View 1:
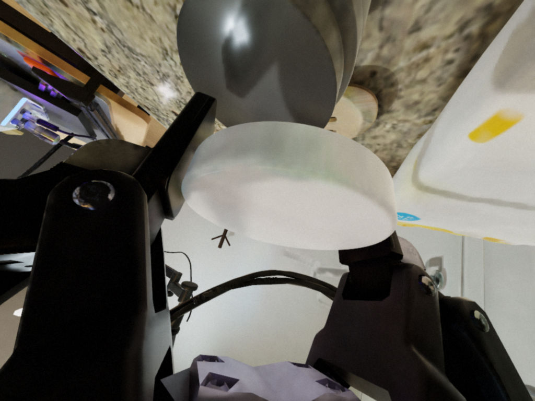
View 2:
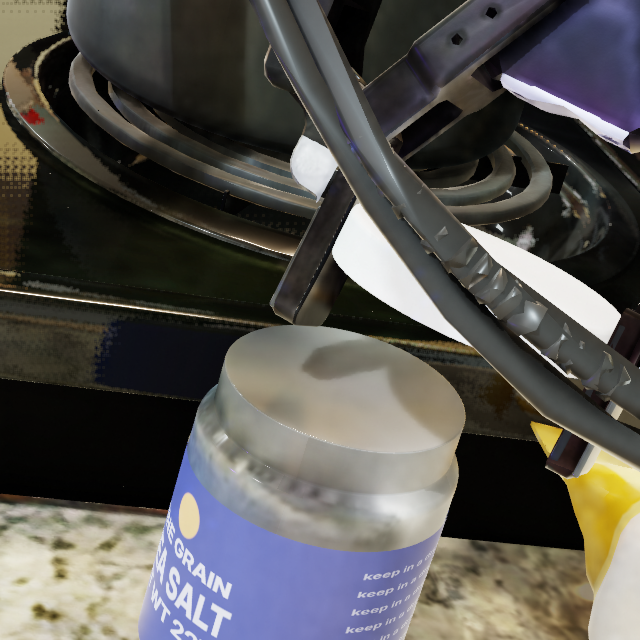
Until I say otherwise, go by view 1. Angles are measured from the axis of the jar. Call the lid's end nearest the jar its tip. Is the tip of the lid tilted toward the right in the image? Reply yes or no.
no
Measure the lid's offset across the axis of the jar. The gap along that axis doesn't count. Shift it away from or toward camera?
Toward
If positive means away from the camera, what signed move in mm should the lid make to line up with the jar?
-4.7 mm
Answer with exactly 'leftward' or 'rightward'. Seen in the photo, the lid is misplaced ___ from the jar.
rightward
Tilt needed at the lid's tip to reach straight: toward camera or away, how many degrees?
Toward, 11°
